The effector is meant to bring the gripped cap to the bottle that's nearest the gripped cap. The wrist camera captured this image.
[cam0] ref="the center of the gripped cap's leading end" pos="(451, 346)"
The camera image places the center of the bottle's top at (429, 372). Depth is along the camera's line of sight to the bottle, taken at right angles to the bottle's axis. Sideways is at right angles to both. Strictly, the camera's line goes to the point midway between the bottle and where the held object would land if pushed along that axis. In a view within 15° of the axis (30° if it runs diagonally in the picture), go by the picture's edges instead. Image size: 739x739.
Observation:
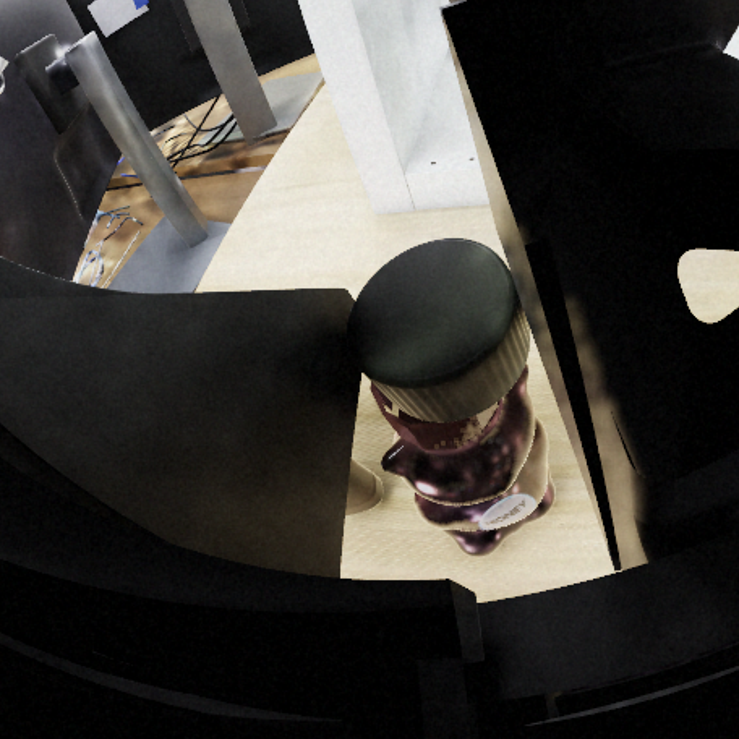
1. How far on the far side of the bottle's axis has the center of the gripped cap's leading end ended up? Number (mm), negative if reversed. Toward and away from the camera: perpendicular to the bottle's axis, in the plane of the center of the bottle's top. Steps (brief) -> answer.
Lower end at (451, 346), bottle at (429, 372)
Gap along the axis ≈ 14.2 mm
Pushed straight on, it lands at (462, 375)
Its miss has a component of 16.0 px towards the camera
Scale that way ≈ 3.17 px/mm
Offset = 16.0 / 3.17 = 5.0 mm
Answer: -5.0
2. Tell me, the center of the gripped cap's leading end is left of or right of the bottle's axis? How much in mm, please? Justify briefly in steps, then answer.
Lower end at (451, 346), bottle at (429, 372)
Gap along the axis ≈ 14.2 mm
Pushed straight on, it lands at (462, 375)
Its miss has a component of 29.5 px right
Scale that way ≈ 3.76 px/mm
Offset = 29.5 / 3.76 = 7.8 mm
Answer: Right, 7.8 mm
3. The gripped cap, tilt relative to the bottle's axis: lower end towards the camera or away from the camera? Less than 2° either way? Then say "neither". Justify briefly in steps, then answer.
Lower end at (451, 346)
20 mm back along its center line: (422, 303)
If it were straight, that would be at (432, 294)
The difference has a component of 3.8 px towards the camera
At about 3.65 px/mm, that's 3.8 / 3.65 = 1.0 mm
Its tail end leans asin(1.0 / 20) = 3° that way, so its lower end points away from the camera
Answer: Away
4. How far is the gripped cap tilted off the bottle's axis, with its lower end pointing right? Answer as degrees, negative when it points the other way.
8
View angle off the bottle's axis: 33°
